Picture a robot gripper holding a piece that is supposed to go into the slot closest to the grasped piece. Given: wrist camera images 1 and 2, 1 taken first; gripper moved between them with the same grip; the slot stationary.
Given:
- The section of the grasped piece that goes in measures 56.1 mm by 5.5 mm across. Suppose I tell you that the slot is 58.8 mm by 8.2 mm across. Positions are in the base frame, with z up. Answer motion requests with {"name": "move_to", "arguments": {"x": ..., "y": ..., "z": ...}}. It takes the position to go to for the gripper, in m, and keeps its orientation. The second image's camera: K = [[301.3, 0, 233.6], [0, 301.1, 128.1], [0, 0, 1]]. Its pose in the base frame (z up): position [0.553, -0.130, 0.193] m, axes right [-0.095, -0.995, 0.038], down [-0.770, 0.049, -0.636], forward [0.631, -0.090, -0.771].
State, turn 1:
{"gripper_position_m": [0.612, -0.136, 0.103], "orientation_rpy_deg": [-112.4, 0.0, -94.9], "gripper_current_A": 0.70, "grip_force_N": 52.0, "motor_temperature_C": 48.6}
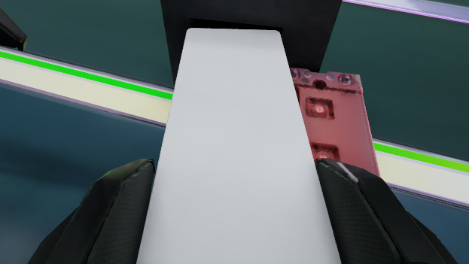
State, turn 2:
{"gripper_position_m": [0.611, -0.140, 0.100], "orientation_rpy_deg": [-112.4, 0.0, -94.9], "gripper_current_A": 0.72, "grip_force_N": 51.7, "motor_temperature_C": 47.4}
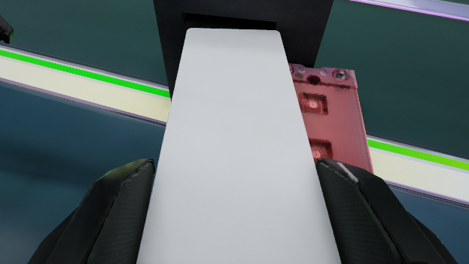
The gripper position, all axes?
[0.611, -0.140, 0.100]

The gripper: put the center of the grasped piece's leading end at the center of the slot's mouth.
{"name": "move_to", "arguments": {"x": 0.618, "y": -0.137, "z": 0.102}}

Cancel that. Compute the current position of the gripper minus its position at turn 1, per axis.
[-0.001, -0.004, -0.003]
